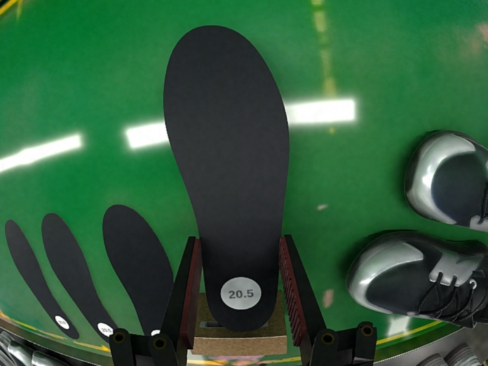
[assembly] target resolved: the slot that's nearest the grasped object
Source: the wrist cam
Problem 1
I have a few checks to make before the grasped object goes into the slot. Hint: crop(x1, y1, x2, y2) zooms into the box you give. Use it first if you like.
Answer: crop(120, 96, 390, 366)
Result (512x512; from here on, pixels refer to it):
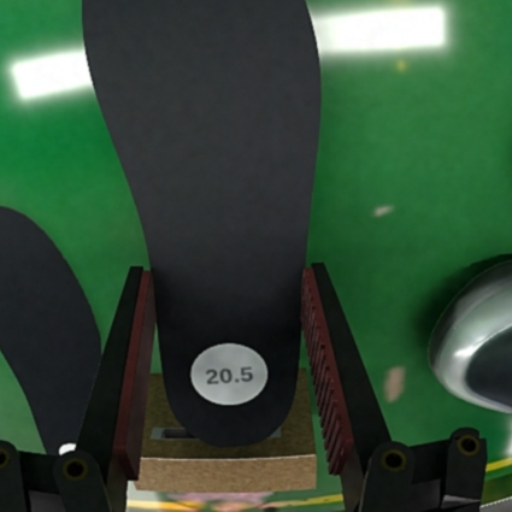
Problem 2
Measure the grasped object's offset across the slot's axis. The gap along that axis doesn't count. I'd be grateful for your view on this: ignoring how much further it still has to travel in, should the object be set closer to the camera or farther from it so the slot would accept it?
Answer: farther
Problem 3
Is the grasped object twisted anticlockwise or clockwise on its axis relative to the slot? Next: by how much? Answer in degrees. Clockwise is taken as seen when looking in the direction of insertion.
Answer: 4° anticlockwise
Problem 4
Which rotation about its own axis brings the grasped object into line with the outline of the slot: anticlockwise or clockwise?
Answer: Clockwise
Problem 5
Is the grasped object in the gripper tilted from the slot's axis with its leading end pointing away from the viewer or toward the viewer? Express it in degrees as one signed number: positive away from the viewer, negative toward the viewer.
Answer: -5
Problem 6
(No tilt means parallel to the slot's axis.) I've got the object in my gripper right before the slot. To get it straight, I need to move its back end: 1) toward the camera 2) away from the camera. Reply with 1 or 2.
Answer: 1
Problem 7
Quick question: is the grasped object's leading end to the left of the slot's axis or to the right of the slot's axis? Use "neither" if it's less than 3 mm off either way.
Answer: Right
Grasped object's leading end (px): (237,443)
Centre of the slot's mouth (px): (215,433)
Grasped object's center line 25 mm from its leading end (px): (231,401)
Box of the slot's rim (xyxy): [160, 426, 270, 438]
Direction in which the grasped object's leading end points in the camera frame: [0.10, 0.98, 0.18]
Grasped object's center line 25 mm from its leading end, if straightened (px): (231,404)
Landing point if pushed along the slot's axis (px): (239,459)
